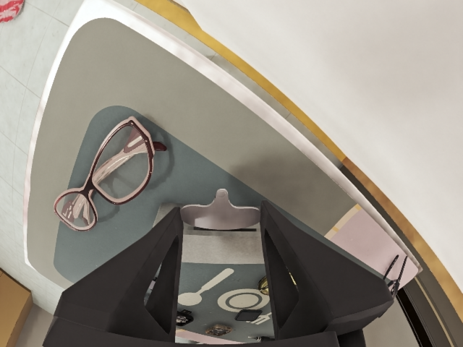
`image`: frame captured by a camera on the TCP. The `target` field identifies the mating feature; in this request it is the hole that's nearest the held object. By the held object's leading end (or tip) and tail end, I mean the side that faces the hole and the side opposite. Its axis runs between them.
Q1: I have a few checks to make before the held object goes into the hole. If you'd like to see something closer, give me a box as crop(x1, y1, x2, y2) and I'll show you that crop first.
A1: crop(130, 150, 320, 340)
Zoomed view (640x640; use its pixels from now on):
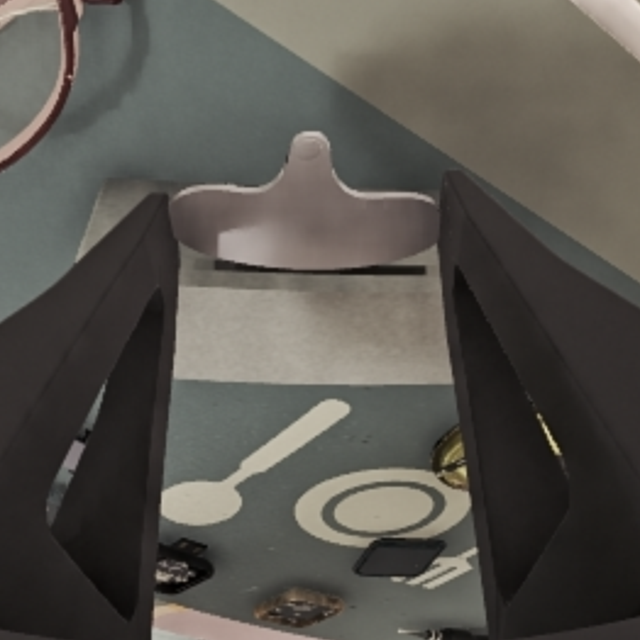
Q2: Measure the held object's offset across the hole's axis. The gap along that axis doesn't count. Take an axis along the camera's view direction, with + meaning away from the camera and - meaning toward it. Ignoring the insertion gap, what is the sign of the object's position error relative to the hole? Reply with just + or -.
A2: -
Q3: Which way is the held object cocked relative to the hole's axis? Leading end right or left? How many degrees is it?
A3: 1° left
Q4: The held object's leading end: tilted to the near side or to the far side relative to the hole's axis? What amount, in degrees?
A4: 3° to the far side
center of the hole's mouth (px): (320, 269)
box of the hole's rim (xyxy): [212, 260, 428, 275]
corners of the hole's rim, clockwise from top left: (213, 260), (426, 265), (428, 275), (212, 270)
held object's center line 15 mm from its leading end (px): (305, 199)
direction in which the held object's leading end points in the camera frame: [-0.09, 0.84, 0.53]
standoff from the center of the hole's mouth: 24.1 mm
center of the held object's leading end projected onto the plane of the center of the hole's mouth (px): (296, 359)
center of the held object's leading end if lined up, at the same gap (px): (327, 178)
